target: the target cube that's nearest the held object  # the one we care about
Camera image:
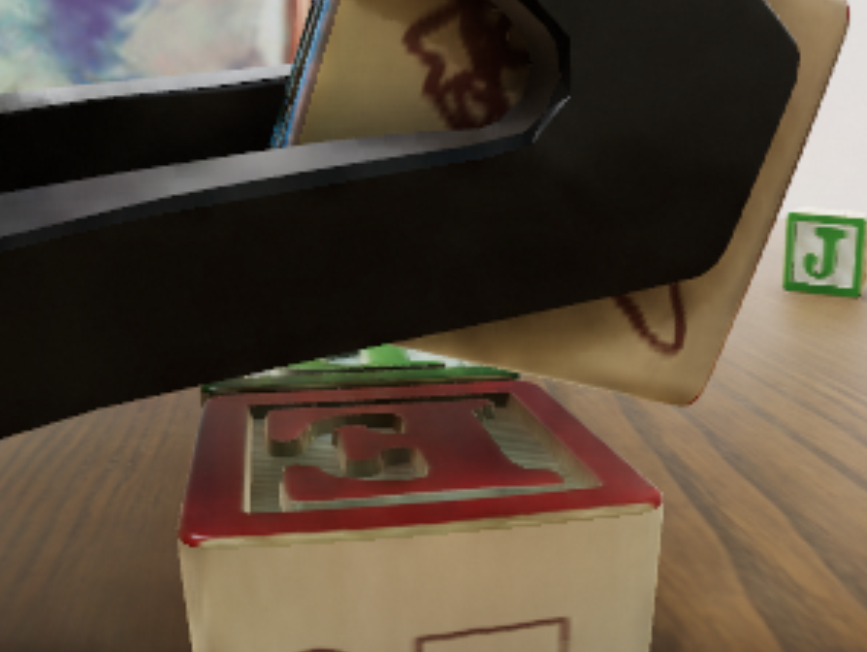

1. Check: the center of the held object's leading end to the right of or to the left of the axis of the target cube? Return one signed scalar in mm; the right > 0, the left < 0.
4

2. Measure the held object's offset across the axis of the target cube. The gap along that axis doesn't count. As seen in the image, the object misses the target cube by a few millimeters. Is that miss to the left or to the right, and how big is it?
To the right, 4 mm

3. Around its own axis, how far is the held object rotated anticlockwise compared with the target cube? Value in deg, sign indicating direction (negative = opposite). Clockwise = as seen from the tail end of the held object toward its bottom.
0

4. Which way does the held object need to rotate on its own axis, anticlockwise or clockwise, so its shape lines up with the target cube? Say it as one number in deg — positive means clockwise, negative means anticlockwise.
0

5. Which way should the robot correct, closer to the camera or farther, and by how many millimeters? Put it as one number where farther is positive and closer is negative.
-5 mm

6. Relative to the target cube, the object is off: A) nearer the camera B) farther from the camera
B

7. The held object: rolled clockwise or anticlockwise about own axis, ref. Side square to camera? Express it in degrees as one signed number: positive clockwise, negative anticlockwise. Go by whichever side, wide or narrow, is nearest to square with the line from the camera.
-15

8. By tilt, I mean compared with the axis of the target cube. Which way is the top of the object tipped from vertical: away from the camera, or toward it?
toward

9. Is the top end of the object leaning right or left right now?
Right

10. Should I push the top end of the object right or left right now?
Left
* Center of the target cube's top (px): (397, 439)
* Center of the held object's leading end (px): (444, 291)
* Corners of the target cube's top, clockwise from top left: (200, 391), (536, 375), (682, 500), (168, 542)
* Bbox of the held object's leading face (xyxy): [239, 194, 692, 420]
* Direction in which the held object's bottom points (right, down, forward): [-0.31, 0.89, 0.32]
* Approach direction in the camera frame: [-0.02, 0.98, 0.22]
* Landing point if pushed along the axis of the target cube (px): (444, 417)
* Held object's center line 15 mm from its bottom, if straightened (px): (446, 90)
